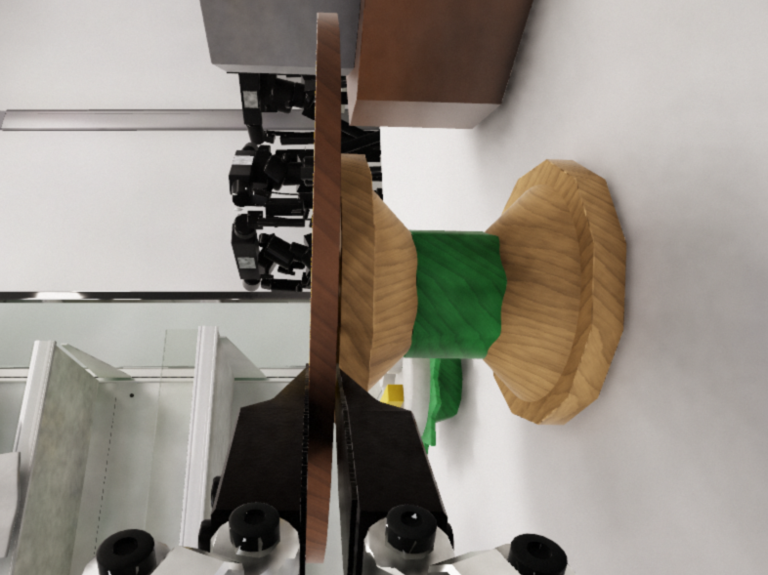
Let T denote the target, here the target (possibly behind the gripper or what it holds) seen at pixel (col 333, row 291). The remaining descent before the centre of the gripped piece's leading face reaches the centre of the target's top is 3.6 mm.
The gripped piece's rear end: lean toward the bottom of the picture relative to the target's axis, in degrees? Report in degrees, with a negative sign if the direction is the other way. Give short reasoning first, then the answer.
Leading end at (325, 300)
10 mm back along its center line: (295, 299)
If it were straight, that would be at (295, 299)
The difference has a component of 0.3 px toward the top of the picture
At about 3.05 px/mm, that's 0.3 / 3.05 = 0.1 mm
Its rear end leans asin(0.1 / 10) = 1° that way, so its leading end points toward the bottom of the picture
Answer: -1
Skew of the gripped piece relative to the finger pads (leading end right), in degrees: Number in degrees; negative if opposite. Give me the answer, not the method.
90
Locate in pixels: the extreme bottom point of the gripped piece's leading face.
(319, 536)
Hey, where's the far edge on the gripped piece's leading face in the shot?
(321, 298)
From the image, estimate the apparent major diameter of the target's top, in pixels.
264
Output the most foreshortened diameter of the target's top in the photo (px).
13
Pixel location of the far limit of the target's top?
(328, 292)
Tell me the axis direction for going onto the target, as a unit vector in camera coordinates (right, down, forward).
[1.00, 0.01, 0.04]
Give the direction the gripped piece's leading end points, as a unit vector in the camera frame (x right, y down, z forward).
[1.00, 0.02, 0.03]
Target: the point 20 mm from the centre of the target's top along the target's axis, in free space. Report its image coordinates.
(280, 290)
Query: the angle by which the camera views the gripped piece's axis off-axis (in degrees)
88
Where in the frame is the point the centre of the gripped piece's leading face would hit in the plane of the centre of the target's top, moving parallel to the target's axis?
(336, 300)
